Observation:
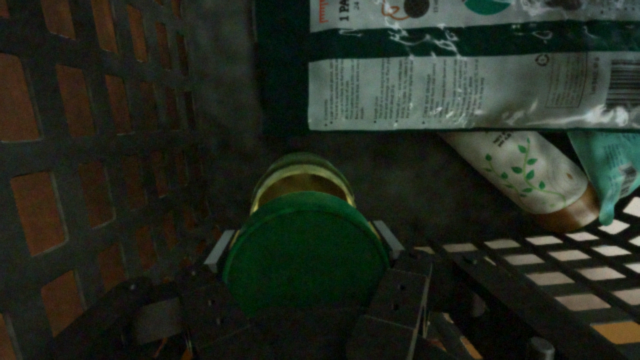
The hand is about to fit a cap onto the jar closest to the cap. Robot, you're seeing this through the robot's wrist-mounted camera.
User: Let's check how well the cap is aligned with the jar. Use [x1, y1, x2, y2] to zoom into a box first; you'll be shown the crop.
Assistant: [120, 70, 410, 360]
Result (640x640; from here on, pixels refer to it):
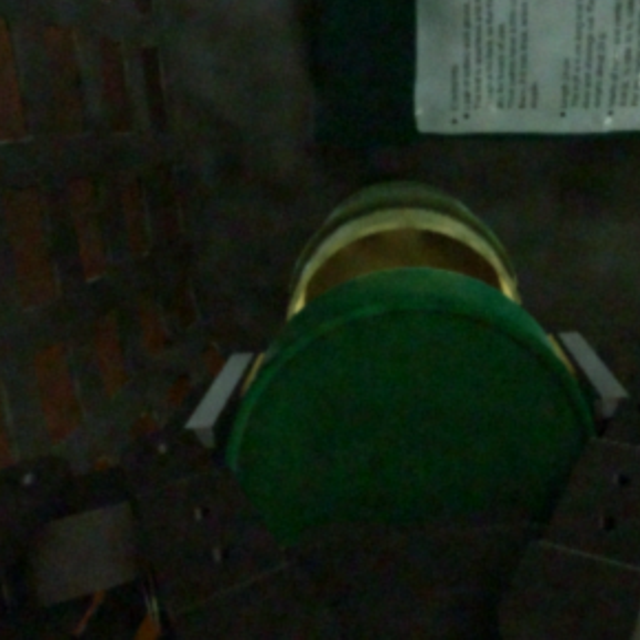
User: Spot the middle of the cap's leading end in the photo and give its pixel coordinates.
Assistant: (412, 426)
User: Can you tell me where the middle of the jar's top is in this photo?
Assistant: (407, 339)
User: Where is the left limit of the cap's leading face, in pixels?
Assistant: (248, 439)
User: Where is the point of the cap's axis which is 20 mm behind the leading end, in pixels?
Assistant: (414, 475)
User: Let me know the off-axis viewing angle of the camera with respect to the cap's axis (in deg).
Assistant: 25 degrees
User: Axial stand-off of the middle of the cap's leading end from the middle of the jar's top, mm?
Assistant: 29.9 mm
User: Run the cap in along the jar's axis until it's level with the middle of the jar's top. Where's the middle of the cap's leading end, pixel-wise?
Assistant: (408, 369)
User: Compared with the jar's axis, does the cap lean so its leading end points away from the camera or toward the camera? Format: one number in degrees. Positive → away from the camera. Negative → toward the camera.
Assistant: 3
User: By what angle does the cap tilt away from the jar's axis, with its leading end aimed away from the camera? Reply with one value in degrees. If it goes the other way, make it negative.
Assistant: 3
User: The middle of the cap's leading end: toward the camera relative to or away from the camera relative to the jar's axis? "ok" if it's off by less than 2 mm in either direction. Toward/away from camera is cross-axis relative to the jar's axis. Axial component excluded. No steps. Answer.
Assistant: Away
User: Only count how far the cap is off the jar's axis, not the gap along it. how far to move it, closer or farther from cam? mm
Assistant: closer, 8.1 mm
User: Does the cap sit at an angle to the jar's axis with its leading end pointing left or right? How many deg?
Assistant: 0 degrees
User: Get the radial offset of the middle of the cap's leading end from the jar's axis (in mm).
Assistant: 8.1 mm
